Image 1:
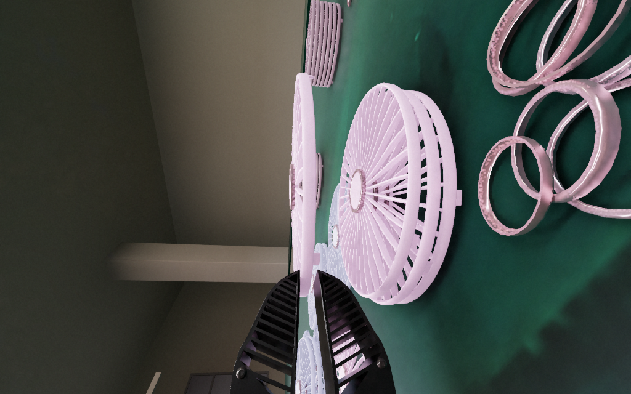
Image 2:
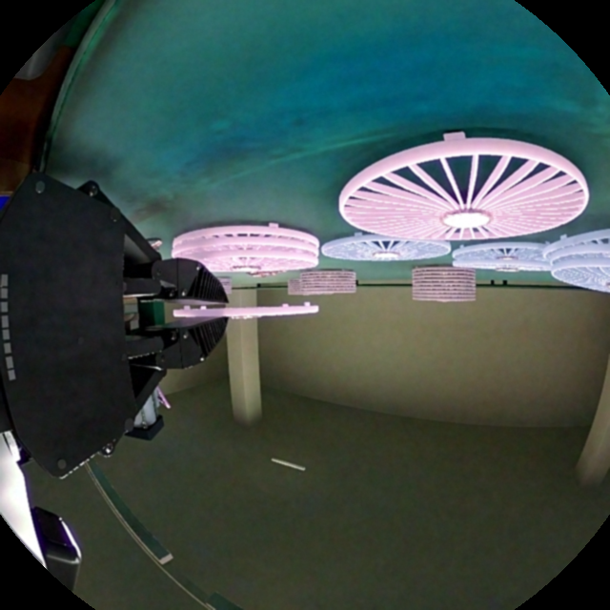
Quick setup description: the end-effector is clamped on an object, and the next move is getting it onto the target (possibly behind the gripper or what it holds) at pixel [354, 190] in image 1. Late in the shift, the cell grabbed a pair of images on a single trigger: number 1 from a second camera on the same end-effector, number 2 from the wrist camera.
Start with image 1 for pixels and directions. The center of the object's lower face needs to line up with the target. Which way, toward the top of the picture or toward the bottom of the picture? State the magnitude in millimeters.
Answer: Down, 0.4 mm
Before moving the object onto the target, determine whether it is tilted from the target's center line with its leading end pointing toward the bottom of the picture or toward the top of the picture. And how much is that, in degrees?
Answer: Up, 3 degrees
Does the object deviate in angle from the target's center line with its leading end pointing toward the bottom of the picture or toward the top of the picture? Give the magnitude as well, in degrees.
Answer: Up, 3 degrees
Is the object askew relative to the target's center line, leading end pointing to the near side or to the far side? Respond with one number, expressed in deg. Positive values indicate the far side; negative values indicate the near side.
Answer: 1
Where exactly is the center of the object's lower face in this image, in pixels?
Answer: [307, 187]
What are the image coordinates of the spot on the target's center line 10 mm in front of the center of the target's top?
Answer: [340, 189]
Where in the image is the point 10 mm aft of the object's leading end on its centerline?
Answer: [292, 187]
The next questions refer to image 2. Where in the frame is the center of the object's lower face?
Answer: [245, 304]
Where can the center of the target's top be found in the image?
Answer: [245, 270]
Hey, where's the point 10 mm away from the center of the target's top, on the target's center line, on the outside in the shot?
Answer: [245, 280]
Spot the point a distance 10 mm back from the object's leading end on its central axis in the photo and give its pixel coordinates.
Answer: [246, 314]
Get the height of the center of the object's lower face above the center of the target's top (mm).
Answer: 34.0 mm
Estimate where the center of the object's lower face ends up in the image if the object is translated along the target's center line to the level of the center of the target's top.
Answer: [245, 270]
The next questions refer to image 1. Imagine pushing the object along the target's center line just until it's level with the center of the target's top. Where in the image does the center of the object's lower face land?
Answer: [354, 190]
